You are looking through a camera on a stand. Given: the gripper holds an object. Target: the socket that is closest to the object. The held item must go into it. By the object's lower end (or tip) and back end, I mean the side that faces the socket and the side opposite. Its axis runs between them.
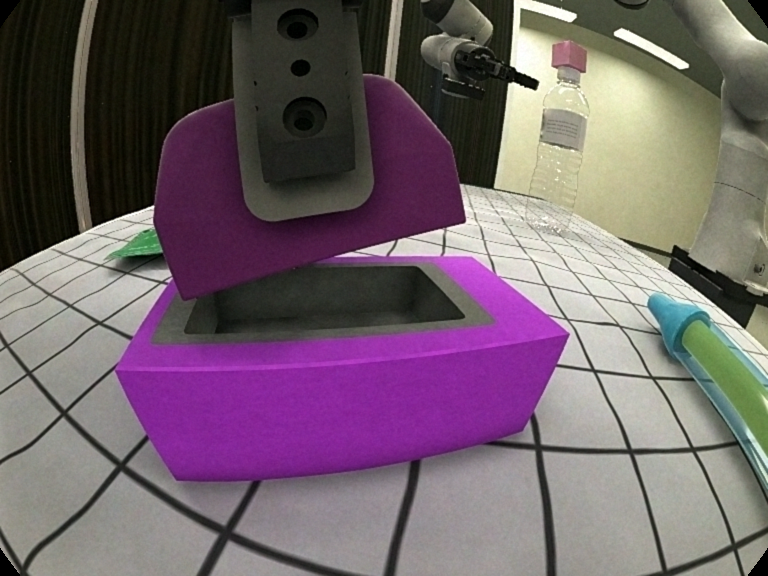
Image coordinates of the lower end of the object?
(320, 247)

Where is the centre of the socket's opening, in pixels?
(323, 292)

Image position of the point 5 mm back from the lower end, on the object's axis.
(315, 227)

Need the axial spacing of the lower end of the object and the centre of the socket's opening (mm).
11.9

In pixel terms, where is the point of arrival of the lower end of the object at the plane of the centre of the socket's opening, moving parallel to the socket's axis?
(319, 292)

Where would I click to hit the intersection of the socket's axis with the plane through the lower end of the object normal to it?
(324, 248)

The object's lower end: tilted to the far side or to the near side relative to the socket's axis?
Near side

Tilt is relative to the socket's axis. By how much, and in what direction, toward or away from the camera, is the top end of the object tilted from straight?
10° away from the camera

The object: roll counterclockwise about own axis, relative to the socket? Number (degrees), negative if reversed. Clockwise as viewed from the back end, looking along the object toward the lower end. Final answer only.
+1

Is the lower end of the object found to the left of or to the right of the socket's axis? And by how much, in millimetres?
0.9 mm left

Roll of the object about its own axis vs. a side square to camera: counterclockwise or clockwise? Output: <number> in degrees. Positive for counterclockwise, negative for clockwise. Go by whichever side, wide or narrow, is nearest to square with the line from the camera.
+2

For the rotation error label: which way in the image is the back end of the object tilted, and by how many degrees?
Left, 16°
